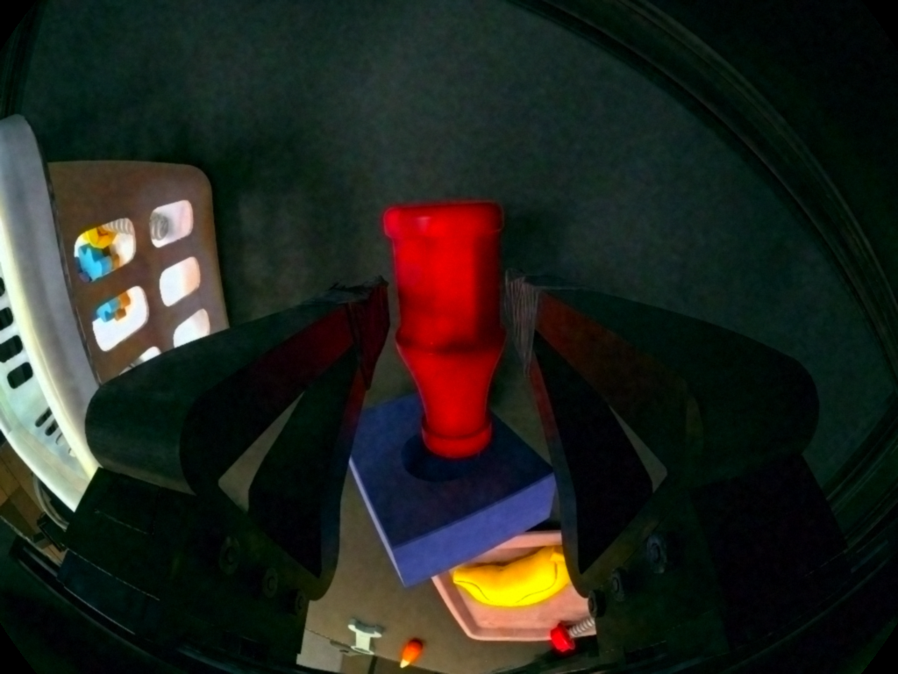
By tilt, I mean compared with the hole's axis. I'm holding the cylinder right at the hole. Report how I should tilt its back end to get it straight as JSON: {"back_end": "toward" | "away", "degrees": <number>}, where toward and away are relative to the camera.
{"back_end": "toward", "degrees": 3}

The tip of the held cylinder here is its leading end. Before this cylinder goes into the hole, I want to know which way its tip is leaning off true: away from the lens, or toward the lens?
Toward the lens

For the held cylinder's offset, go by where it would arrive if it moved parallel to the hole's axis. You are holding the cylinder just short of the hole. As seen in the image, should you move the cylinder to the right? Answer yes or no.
No

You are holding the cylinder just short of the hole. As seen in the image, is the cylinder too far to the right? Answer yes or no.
Yes
